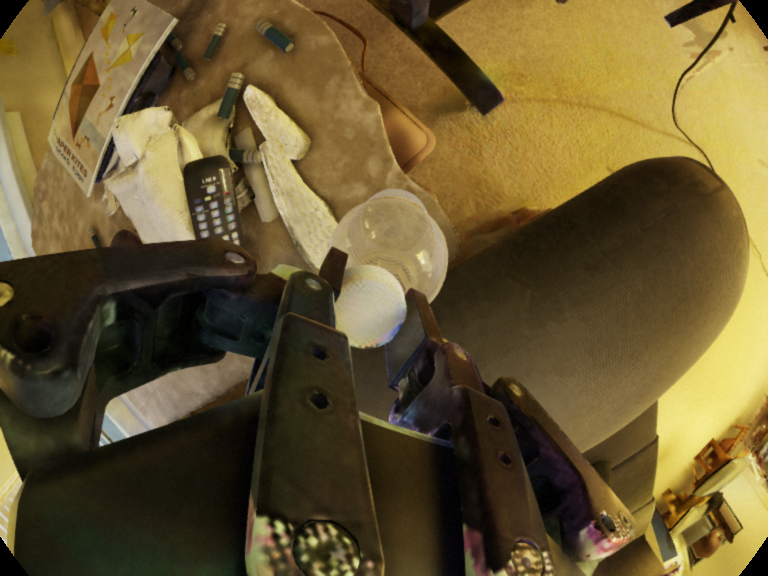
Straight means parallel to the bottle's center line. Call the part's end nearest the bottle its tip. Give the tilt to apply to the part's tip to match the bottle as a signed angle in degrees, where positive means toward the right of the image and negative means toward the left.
+6.6°

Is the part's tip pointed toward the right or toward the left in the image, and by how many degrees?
Toward the left, 6.6°

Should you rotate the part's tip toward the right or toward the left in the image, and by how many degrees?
Toward the right, 6.6°

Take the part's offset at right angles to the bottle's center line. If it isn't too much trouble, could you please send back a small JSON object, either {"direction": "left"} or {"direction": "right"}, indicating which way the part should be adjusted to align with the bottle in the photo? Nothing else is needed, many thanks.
{"direction": "right"}

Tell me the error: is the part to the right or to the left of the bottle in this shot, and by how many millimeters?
To the left, 5.1 millimeters

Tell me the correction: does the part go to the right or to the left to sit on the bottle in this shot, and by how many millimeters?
To the right, 5.1 millimeters
